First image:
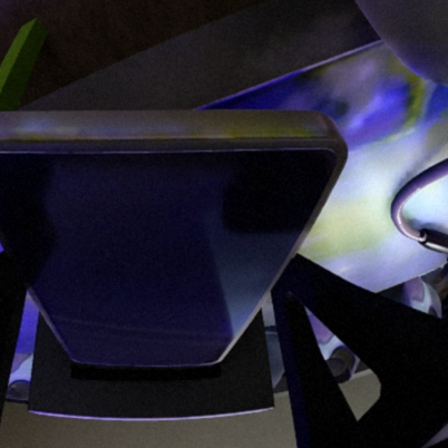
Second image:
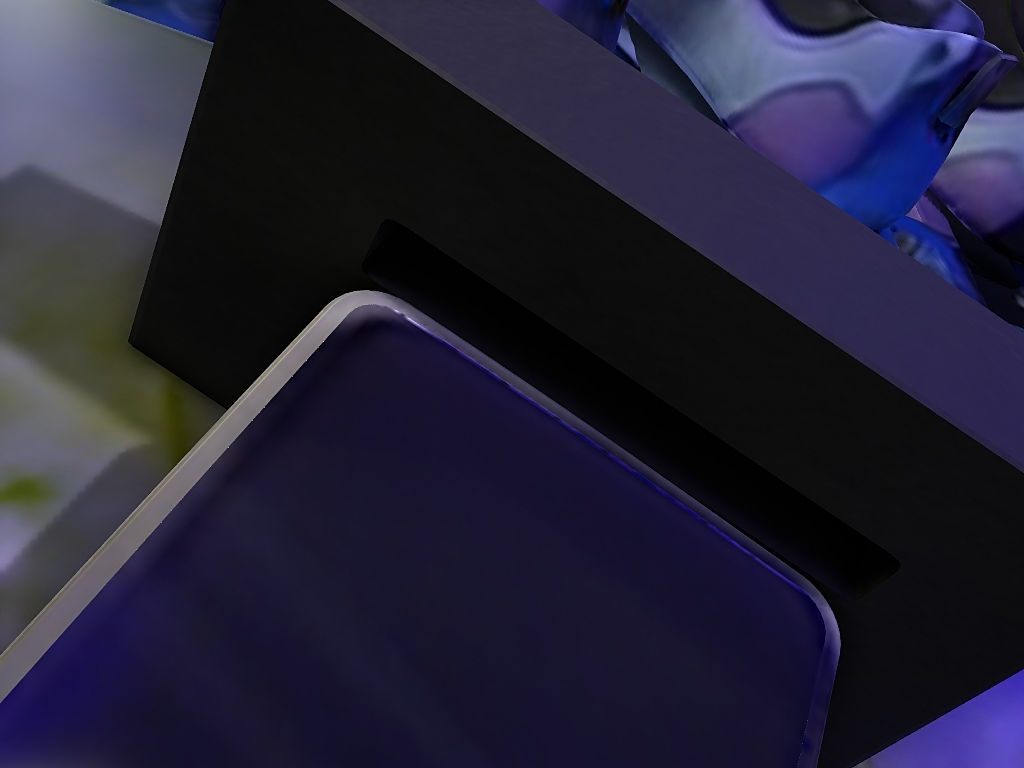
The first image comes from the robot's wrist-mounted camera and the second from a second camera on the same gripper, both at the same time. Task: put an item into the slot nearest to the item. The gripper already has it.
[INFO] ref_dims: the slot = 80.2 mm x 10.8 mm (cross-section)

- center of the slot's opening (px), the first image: [145, 371]
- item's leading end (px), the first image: [146, 358]
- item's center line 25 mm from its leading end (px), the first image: [147, 346]
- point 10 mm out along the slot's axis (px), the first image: [146, 368]
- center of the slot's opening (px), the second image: [626, 414]
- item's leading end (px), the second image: [594, 454]
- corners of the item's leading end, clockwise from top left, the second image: [391, 283], [828, 585], [785, 615], [367, 326]
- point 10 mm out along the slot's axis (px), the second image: [603, 461]
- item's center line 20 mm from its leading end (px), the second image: [540, 560]
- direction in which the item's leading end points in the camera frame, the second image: [0.38, -0.60, 0.71]
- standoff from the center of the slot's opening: 1.8 mm
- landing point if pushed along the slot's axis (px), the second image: [598, 446]
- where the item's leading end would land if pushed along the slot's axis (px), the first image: [146, 359]

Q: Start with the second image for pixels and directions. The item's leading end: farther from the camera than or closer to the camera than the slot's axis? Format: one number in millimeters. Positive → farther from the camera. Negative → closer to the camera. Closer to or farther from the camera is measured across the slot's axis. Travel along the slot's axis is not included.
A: 7.2

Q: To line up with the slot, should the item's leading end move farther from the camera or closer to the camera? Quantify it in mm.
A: 7.2 mm closer

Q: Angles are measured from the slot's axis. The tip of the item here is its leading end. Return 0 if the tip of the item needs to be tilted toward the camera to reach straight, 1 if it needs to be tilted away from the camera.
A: 1

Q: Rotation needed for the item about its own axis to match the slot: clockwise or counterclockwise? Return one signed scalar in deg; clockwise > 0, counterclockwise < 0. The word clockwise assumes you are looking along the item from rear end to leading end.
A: -1

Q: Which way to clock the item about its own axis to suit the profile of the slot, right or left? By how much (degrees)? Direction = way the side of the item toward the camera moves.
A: 1 degree left

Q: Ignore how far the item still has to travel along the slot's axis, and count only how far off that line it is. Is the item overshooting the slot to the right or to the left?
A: left

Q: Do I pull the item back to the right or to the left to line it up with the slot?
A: right

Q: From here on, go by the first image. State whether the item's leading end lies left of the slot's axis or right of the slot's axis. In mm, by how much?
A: 0.2 mm right

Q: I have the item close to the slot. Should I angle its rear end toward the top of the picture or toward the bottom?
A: Bottom
